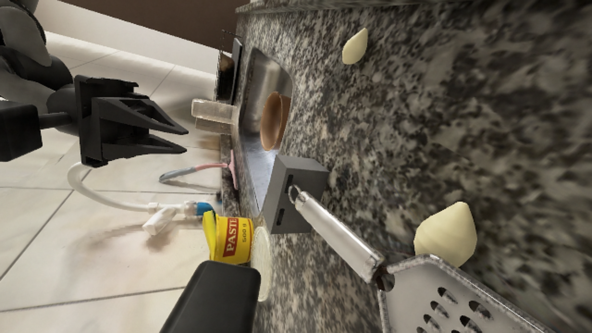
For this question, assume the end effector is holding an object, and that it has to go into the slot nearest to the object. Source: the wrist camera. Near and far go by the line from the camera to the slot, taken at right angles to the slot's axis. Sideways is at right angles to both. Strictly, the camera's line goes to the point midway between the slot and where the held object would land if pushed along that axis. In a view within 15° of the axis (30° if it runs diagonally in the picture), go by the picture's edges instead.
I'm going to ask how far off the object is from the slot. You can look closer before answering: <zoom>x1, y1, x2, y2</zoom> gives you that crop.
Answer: <zoom>250, 160, 350, 260</zoom>
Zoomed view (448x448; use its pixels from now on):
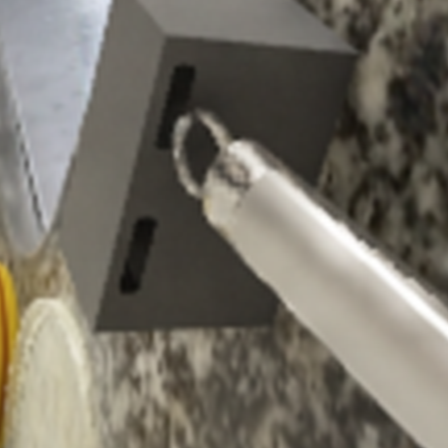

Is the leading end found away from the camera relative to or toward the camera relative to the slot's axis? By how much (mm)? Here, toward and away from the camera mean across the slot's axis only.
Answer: 5.1 mm away

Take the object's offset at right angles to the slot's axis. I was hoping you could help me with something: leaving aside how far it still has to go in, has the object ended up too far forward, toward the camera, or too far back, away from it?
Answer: back

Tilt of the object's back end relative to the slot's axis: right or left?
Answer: Right

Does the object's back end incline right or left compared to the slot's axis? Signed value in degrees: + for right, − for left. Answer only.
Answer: 8

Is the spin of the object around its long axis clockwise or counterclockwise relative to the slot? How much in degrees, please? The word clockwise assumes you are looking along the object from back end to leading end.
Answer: 2° clockwise

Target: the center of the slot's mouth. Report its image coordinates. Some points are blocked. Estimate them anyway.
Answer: [175, 107]

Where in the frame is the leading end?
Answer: [177, 129]

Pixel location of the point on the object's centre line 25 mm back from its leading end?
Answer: [232, 182]

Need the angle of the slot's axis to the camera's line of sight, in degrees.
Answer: 34

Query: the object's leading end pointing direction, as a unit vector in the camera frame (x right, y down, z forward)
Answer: [-0.49, -0.35, 0.80]

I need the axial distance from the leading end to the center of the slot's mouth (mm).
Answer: 0.2

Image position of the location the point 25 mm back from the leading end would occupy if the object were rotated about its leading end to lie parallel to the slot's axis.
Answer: [216, 187]

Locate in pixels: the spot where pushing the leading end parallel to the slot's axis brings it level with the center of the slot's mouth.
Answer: [176, 129]
